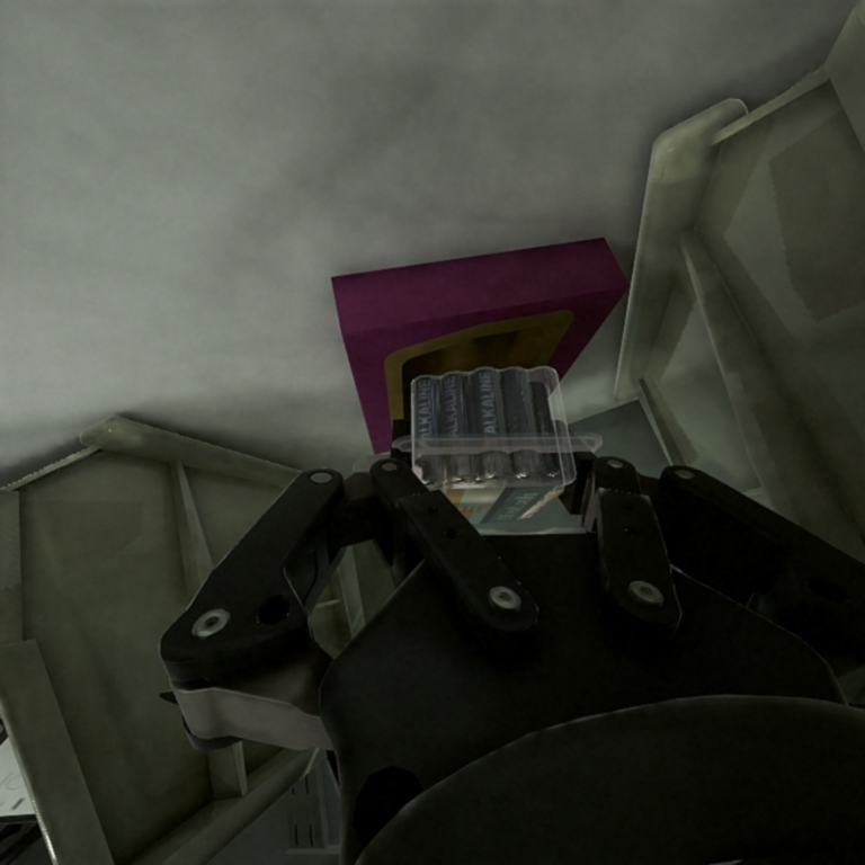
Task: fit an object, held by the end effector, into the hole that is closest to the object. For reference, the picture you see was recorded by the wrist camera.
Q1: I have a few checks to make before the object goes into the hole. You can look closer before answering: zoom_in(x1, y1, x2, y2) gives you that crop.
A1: zoom_in(300, 230, 630, 560)
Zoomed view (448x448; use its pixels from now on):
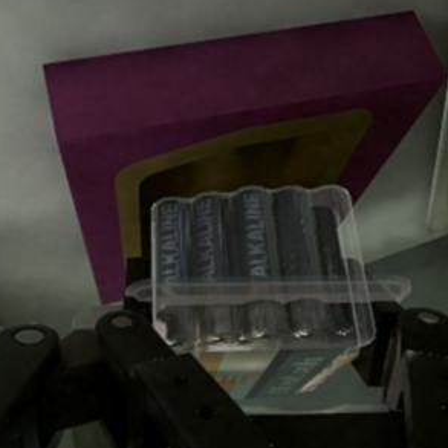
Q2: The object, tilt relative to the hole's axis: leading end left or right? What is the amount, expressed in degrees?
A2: 11° right
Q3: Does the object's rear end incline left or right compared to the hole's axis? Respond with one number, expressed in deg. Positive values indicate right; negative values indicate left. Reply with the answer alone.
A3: -11
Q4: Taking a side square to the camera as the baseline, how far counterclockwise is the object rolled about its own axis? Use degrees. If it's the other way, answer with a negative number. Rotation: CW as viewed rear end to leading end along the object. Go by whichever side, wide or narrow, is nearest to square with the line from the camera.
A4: -9
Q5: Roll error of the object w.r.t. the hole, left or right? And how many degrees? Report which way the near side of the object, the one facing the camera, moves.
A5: 1° left
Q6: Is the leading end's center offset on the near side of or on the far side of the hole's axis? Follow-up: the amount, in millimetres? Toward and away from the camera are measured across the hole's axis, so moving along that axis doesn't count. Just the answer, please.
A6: 1 mm to the near side
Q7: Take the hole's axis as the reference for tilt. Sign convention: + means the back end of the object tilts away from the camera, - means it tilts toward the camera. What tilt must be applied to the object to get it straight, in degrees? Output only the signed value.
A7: +6
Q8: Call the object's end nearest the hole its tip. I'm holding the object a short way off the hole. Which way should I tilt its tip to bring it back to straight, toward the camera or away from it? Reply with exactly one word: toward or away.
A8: toward
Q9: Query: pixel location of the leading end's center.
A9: (237, 240)
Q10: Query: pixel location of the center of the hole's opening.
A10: (228, 208)
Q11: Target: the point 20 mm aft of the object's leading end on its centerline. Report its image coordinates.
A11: (242, 298)
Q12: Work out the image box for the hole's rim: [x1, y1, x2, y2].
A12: [139, 132, 341, 264]
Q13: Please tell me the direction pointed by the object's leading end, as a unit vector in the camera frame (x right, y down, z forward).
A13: [-0.03, -0.91, 0.41]
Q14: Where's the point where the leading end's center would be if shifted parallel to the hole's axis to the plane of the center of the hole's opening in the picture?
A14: (227, 207)
